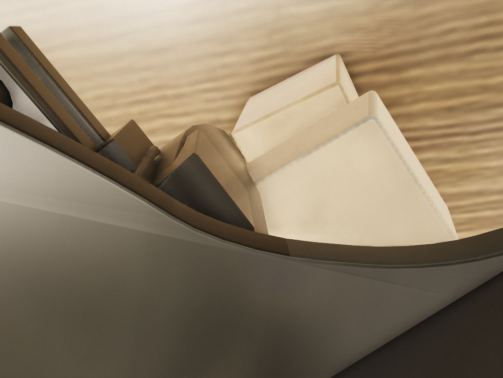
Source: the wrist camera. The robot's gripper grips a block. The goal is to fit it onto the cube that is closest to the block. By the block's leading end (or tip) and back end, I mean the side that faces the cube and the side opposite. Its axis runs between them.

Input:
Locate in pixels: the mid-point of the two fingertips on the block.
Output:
[240, 250]
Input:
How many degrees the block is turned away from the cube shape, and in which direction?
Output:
7° counterclockwise
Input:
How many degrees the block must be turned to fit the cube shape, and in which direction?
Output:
7° clockwise
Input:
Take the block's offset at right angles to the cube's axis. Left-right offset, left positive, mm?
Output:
4 mm
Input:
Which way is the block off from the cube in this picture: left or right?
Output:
left
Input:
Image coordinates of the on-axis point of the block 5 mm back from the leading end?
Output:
[275, 233]
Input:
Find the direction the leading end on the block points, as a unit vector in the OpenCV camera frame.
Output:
[0.19, -0.46, 0.87]
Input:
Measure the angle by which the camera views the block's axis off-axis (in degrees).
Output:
32°
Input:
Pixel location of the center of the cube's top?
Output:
[308, 158]
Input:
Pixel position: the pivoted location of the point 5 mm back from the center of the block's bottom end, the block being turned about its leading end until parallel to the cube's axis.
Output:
[276, 233]
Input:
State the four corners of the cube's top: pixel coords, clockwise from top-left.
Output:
[228, 133], [340, 79], [389, 183], [280, 226]
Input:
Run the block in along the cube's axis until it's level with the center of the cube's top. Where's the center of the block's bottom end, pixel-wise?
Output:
[289, 170]
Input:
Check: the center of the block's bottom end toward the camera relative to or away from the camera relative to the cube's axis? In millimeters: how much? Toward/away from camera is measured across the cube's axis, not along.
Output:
away, 4 mm
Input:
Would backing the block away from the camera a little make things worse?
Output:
Yes
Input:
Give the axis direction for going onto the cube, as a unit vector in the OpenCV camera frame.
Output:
[0.15, -0.43, 0.89]
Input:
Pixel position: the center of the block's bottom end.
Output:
[279, 221]
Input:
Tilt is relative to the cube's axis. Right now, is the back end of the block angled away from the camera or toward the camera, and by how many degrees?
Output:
Away from the camera, 2 degrees
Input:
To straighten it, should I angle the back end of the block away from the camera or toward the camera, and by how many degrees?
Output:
Toward the camera, 2 degrees
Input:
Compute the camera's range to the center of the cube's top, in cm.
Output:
12.6 cm
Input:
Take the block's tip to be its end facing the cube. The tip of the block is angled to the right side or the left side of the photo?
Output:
It is angled to the right side.
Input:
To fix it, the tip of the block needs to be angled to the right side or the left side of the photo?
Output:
It needs to be angled to the left side.
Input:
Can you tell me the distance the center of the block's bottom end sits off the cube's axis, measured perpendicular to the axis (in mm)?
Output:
6 mm
